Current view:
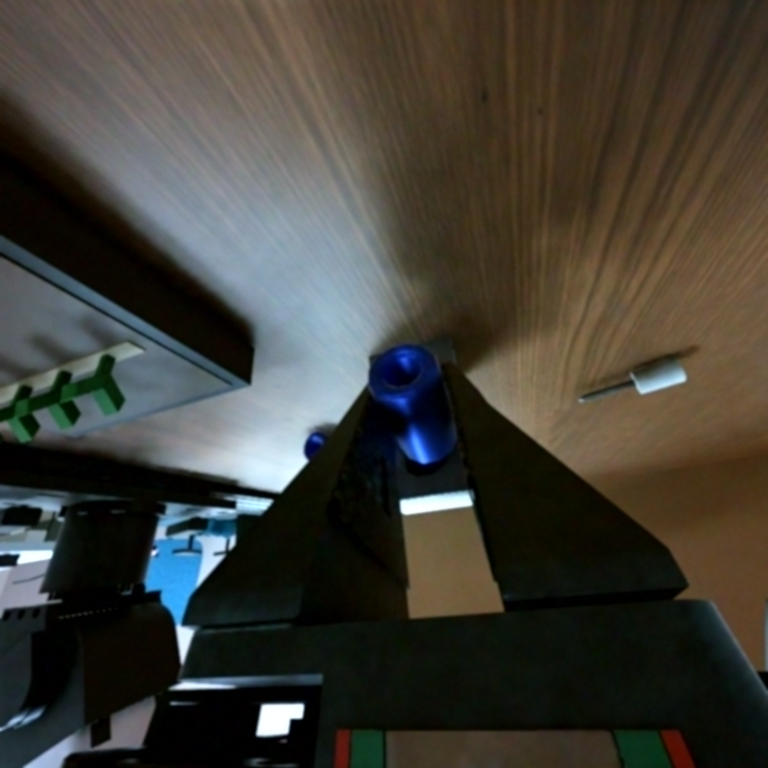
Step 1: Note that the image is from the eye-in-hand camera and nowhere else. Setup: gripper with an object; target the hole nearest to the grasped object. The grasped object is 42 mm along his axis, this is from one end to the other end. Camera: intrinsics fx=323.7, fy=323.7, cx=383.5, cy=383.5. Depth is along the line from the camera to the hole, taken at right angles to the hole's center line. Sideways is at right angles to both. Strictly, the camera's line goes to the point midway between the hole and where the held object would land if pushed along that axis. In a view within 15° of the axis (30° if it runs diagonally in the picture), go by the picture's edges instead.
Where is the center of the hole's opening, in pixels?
(420, 446)

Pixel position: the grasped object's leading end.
(428, 438)

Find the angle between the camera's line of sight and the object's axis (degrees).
32

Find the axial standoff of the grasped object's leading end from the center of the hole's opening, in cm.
0.4

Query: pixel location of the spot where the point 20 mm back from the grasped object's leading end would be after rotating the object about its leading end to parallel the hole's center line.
(420, 421)

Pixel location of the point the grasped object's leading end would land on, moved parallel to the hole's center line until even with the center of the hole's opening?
(430, 440)

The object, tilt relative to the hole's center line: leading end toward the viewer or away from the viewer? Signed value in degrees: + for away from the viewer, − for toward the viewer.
-14
